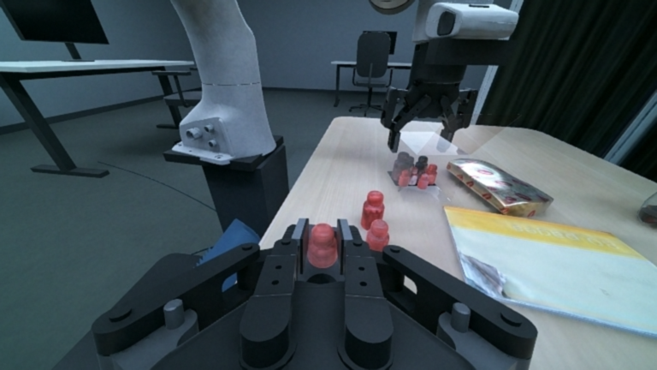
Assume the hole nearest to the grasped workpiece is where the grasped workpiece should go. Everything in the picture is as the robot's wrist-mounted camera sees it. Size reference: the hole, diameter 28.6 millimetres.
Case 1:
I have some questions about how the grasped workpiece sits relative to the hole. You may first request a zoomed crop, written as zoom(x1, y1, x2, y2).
zoom(270, 210, 390, 330)
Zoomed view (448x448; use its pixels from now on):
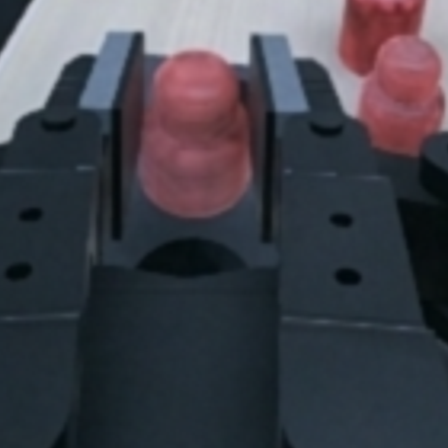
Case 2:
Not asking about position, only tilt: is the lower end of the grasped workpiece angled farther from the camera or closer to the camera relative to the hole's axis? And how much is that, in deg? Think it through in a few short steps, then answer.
If it were straight, the grasped workpiece would be seen about 40° from end-on
It's seen about 37° from end-on
Its back end leans 40 - 37 = 3° closer to the camera, so its lower end points farther from the camera
Answer: Farther, 3°
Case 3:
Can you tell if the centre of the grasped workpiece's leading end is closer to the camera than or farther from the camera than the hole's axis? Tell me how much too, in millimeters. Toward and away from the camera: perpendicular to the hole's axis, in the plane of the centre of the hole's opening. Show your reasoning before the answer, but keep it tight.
Lower end at (194, 170), hole at (191, 296)
Gap along the axis ≈ 27.0 mm
Pushed straight in, it lands at (193, 251)
Its miss has a component of 44.8 px farther from the camera
Scale that way ≈ 4.18 px/mm
Offset = 44.8 / 4.18 = 10.7 mm
Answer: Farther, 10.7 mm
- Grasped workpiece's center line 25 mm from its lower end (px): (195, 87)
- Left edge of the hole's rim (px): (124, 296)
